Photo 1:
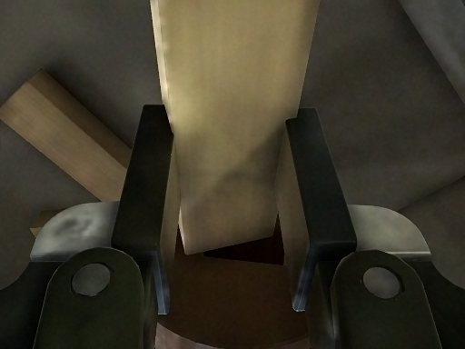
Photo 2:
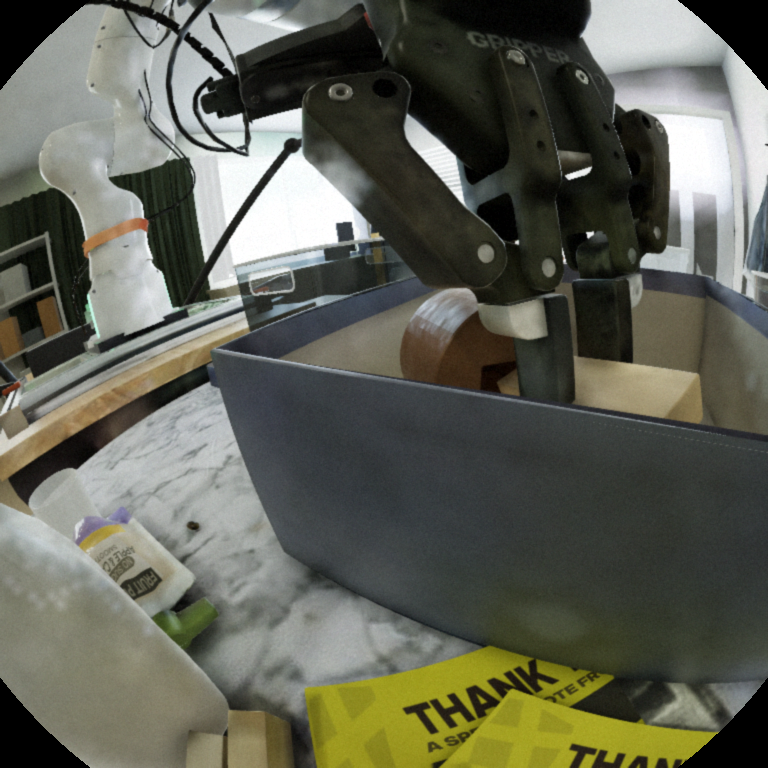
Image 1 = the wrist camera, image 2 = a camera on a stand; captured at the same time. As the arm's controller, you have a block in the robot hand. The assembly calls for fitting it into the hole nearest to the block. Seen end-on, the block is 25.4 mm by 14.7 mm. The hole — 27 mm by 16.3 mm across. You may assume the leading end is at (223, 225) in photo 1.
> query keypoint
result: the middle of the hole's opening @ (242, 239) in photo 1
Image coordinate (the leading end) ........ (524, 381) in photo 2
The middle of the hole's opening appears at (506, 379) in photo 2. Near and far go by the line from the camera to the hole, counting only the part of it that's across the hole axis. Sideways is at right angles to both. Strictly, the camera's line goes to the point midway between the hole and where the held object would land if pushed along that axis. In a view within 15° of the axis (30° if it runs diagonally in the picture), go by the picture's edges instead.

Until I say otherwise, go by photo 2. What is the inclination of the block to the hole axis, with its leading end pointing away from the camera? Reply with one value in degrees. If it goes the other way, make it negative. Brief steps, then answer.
If it were straight, the block would be seen about 45° from end-on
It's seen about 36° from end-on
Its rear end leans 45 - 36 = 9° closer to the camera, so its leading end points farther from the camera
Answer: 9
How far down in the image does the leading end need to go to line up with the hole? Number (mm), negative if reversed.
3.5
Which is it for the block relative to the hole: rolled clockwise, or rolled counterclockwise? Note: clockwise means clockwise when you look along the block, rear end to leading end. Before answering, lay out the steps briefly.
Across its leading end, its midline runs from (518, 366) to (530, 395)
Matched to the hole, that would run from (523, 364) to (525, 397)
So it's rolled about 23° counterclockwise
Answer: counterclockwise
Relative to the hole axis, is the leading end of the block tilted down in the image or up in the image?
down
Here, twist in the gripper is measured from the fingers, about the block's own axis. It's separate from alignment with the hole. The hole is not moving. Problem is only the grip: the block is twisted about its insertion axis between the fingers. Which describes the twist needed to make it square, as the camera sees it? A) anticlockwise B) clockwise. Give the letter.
B
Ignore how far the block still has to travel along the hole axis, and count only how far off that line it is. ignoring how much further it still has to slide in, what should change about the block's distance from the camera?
make it closer
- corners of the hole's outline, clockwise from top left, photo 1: (202, 217), (288, 225), (286, 265), (191, 255)
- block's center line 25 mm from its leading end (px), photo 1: (225, 168)
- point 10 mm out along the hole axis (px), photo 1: (243, 214)
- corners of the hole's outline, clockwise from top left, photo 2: (481, 366), (532, 358), (528, 391), (479, 402)
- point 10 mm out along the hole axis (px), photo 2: (520, 388)
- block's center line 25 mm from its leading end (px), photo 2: (562, 390)
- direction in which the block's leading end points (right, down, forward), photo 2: [-0.19, -0.15, 0.97]
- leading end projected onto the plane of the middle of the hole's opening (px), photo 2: (516, 376)
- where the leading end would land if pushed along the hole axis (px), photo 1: (223, 239)
